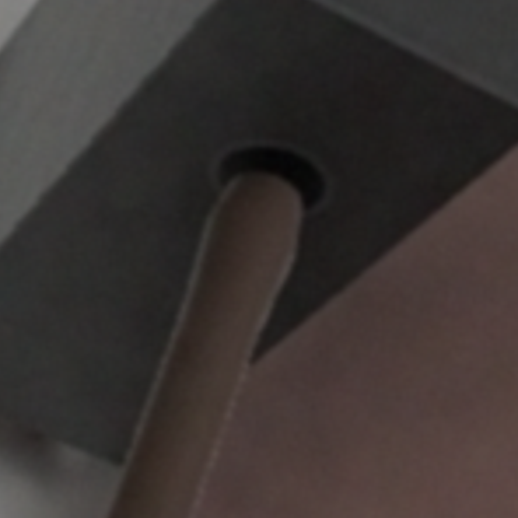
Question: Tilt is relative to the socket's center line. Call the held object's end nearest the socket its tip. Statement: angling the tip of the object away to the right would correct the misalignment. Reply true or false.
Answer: false
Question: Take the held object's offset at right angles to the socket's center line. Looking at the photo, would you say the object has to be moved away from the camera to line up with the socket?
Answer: Yes
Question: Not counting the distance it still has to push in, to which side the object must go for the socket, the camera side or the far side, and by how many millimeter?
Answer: To the far side, 3.2 mm.
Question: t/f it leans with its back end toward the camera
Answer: true
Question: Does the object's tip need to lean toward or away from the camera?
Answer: It needs to lean toward the camera.
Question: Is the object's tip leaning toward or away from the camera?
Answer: It's leaning away from the camera.
